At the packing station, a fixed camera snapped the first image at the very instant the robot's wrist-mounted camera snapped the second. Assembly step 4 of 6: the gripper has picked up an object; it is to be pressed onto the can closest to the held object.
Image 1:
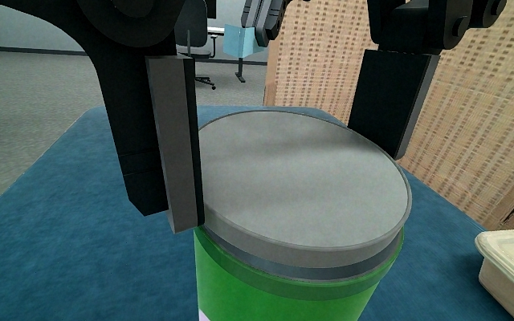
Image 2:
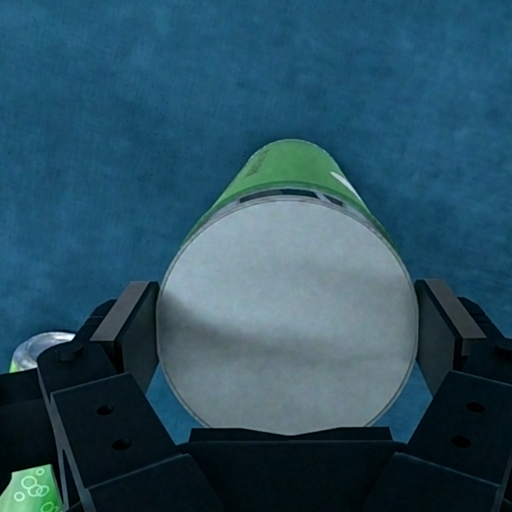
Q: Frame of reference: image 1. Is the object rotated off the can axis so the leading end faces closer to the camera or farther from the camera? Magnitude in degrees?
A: Farther, 4°
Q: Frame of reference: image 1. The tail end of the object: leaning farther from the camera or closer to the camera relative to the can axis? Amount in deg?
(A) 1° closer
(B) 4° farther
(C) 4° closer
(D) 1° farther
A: C
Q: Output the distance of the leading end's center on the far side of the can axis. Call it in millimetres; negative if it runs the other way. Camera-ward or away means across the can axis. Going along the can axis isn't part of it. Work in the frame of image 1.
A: 2.8
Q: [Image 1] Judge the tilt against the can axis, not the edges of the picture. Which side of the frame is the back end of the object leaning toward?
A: Right
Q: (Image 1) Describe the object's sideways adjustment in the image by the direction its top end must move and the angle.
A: Left, 2°
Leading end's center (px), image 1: [290, 171]
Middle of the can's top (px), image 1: [294, 189]
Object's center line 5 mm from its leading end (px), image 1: [293, 159]
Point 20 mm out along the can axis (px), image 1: [305, 135]
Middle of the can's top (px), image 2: [287, 302]
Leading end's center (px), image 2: [287, 322]
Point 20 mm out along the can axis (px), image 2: [286, 330]
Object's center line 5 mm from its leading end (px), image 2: [287, 327]
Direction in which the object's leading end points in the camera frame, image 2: [0.00, -0.12, 0.99]
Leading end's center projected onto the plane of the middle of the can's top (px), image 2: [287, 315]
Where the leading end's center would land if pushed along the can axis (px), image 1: [288, 183]
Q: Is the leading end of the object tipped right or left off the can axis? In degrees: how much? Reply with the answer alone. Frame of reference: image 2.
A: Left, 1°
